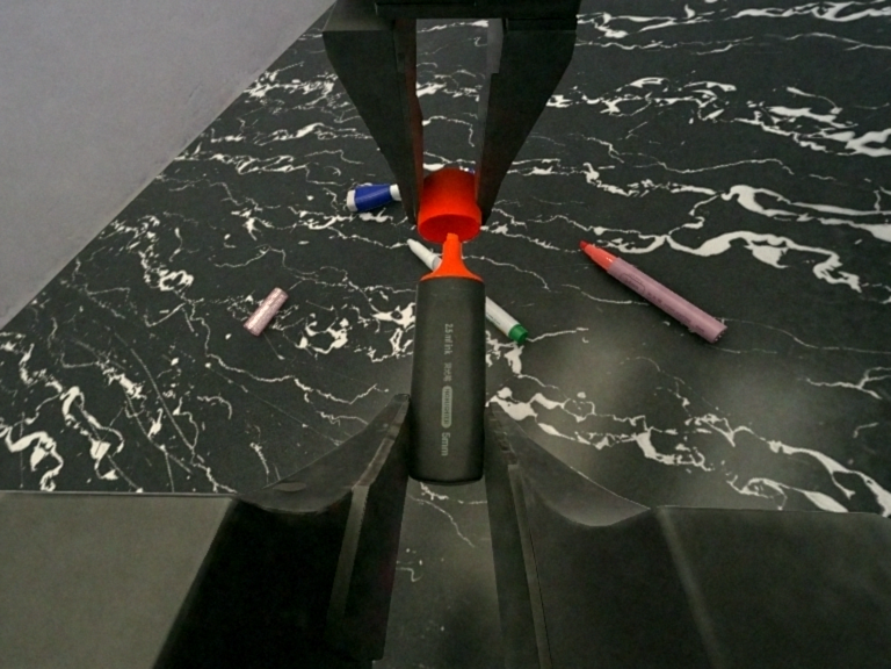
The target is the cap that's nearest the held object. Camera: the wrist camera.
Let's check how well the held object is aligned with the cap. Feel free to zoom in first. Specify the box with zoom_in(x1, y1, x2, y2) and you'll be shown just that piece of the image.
zoom_in(370, 210, 490, 330)
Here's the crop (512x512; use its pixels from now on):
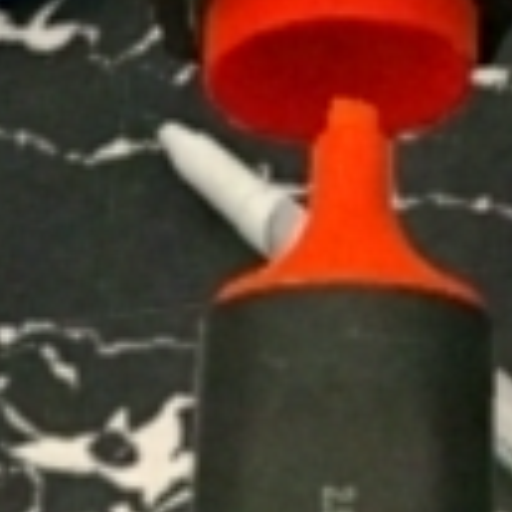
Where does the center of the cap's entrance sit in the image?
[340, 82]
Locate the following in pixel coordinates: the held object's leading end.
[354, 98]
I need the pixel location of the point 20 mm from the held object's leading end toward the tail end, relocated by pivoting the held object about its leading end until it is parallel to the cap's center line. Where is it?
[353, 248]
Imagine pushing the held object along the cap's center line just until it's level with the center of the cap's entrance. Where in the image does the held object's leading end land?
[354, 90]
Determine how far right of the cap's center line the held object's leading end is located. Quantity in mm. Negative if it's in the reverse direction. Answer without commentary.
1
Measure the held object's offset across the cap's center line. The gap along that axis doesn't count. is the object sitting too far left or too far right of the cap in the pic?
too far right
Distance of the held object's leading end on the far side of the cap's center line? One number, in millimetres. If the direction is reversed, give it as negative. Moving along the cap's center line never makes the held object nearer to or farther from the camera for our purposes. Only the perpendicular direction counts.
1
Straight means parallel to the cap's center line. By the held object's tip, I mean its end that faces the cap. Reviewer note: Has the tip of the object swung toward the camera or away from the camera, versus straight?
The tip has swung 7.3° toward the camera.
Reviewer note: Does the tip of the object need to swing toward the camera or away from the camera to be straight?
The tip needs to swing 7.3° away from the camera.
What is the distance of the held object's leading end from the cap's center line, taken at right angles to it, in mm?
2
